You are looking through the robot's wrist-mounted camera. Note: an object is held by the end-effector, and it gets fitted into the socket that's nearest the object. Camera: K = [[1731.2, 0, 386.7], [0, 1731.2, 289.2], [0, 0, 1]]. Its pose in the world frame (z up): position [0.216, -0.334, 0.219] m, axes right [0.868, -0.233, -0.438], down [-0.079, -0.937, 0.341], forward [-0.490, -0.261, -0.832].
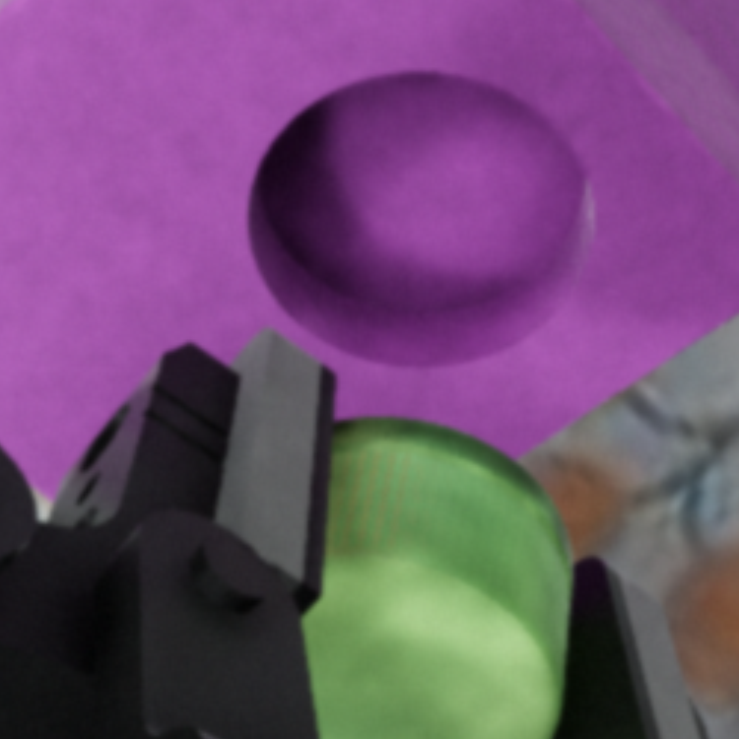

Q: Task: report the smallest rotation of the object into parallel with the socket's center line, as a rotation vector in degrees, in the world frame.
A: [3, 5, 1]
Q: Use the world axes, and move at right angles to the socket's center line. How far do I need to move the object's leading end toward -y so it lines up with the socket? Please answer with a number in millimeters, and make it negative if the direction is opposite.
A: -11.7
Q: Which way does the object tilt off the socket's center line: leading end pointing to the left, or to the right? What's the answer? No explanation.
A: right
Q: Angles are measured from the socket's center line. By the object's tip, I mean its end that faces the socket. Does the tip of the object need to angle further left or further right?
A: Further left
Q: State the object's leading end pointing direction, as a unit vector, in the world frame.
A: [-0.26, 0.26, -0.93]
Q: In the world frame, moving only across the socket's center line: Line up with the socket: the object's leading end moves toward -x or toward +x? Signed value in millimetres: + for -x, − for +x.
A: -5.8
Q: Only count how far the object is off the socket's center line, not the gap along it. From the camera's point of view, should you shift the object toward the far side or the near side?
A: The near side
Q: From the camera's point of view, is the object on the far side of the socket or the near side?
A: The far side
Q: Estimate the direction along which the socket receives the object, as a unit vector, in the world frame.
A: [-0.34, 0.29, -0.89]
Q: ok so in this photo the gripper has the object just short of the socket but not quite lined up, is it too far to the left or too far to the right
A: too far to the left
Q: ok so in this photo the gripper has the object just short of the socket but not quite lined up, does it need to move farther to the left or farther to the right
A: farther to the right
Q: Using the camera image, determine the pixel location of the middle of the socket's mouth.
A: (420, 227)
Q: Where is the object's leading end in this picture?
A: (396, 555)
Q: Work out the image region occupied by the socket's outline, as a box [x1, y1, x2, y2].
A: [247, 72, 593, 367]
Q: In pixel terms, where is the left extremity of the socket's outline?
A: (247, 223)
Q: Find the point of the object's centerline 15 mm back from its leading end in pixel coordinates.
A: (374, 682)
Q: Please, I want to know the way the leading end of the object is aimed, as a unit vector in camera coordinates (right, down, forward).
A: [0.12, -0.54, 0.83]
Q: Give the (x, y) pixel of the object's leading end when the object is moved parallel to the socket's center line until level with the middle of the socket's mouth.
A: (403, 336)
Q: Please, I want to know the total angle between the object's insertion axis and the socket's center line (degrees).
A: 6 degrees
